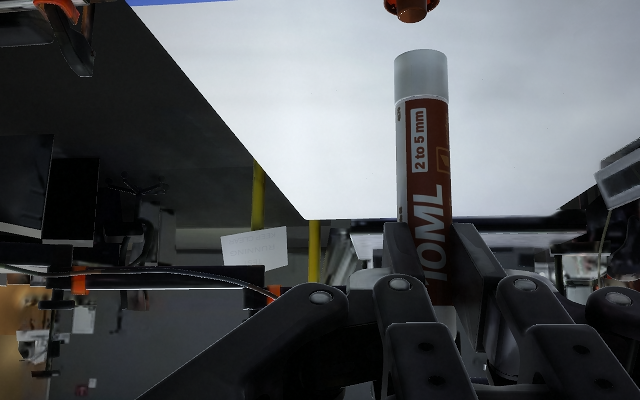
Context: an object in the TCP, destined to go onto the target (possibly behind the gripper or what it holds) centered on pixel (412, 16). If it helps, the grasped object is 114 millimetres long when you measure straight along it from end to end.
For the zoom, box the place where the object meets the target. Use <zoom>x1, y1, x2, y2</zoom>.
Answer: <zoom>310, 0, 530, 220</zoom>
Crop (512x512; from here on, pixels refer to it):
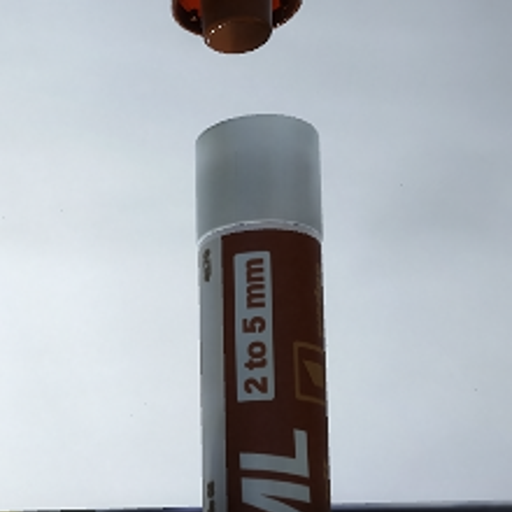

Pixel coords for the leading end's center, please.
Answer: (256, 141)

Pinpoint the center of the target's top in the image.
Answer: (237, 38)

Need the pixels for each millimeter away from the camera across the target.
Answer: 3.6

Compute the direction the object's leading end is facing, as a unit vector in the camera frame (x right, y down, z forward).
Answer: [0.01, -0.98, 0.19]

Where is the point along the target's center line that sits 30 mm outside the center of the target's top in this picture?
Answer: (245, 232)

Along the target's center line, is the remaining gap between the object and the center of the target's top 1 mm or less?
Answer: No

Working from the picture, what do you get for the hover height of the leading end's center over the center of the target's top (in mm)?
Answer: 15 mm

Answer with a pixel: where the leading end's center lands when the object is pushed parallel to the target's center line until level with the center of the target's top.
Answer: (252, 50)

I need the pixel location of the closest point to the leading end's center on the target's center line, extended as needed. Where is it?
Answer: (241, 130)

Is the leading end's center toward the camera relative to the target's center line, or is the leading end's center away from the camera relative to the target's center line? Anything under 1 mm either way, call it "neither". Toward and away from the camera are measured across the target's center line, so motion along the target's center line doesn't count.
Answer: Away
